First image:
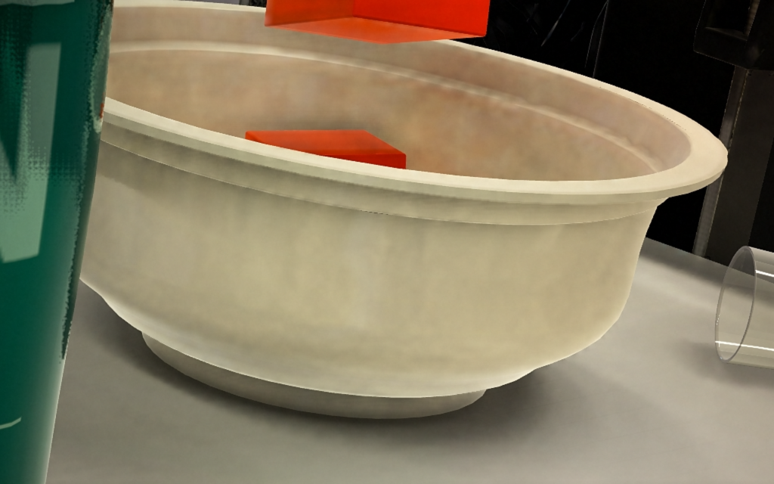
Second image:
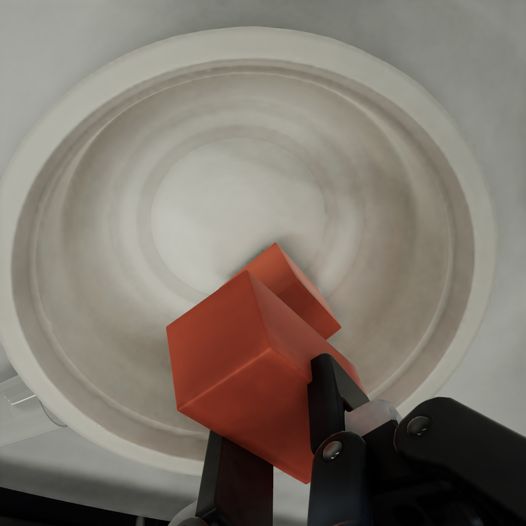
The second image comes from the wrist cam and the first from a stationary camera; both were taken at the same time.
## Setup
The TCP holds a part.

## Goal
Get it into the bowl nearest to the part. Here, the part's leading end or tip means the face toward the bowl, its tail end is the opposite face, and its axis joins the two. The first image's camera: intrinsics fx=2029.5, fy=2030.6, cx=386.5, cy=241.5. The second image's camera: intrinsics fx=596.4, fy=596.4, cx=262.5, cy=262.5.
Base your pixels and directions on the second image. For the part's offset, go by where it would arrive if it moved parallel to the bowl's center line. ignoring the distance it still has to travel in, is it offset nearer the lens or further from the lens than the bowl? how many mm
further from the lens, 13.3 mm
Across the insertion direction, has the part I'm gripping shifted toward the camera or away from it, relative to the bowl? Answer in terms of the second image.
It has shifted away from the camera.
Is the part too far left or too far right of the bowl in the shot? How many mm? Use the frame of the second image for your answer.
Right, 2.3 mm
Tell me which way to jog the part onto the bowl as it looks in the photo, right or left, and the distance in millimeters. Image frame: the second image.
Left, 2.3 millimeters
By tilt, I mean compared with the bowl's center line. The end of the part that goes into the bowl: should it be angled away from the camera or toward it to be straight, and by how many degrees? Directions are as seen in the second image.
Away from the camera, 13°
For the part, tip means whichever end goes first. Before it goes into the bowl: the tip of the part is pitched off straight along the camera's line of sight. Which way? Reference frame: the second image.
Toward the lens
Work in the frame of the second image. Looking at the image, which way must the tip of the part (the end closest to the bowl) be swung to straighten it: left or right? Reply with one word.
right
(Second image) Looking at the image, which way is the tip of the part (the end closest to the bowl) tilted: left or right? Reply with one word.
left
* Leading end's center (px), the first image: (369, 31)
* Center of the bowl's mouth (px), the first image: (360, 84)
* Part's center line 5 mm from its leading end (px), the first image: (372, 8)
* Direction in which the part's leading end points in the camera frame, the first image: [-0.12, 0.99, 0.03]
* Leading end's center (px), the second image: (267, 347)
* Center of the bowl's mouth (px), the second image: (250, 296)
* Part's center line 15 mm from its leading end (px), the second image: (278, 385)
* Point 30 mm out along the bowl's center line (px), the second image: (260, 354)
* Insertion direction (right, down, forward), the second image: [-0.10, -0.46, 0.88]
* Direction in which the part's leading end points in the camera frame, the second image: [-0.21, -0.63, 0.74]
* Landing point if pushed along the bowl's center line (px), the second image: (264, 330)
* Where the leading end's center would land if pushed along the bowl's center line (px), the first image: (362, 72)
